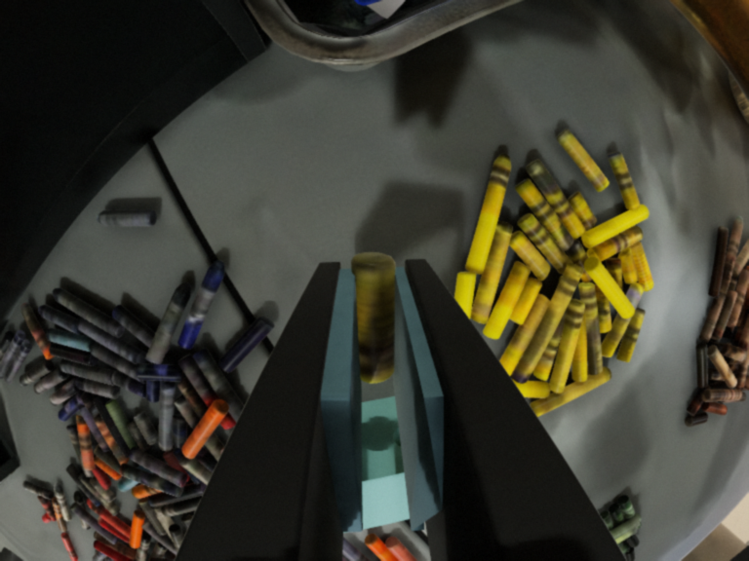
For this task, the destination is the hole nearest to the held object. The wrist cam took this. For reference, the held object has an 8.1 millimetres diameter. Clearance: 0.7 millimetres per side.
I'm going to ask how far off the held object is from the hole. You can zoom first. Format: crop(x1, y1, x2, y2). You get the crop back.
crop(150, 171, 540, 561)
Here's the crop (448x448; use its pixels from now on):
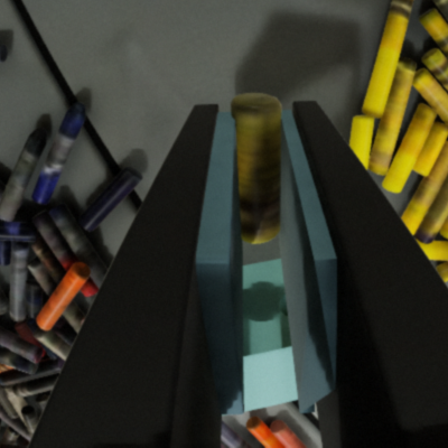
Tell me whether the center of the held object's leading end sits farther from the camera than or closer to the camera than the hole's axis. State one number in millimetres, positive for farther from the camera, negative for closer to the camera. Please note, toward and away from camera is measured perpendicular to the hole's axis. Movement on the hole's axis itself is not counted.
-8.0
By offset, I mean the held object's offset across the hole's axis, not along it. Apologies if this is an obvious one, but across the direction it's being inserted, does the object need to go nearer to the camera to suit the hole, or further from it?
further
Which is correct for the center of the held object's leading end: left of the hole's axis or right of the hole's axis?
left
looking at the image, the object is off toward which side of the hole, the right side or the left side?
the left side
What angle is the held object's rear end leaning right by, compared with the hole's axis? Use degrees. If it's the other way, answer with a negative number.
1.9
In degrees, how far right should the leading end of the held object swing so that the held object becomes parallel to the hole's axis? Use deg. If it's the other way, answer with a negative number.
1.9
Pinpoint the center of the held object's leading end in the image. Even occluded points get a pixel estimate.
(259, 235)
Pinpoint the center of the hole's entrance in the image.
(298, 304)
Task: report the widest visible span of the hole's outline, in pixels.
39 px
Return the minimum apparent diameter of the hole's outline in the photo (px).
28 px
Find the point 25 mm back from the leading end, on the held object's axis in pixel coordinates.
(257, 111)
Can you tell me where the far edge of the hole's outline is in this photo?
(297, 290)
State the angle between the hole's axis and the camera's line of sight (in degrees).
41.5°
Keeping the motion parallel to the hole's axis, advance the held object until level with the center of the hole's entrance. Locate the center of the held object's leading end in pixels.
(264, 329)
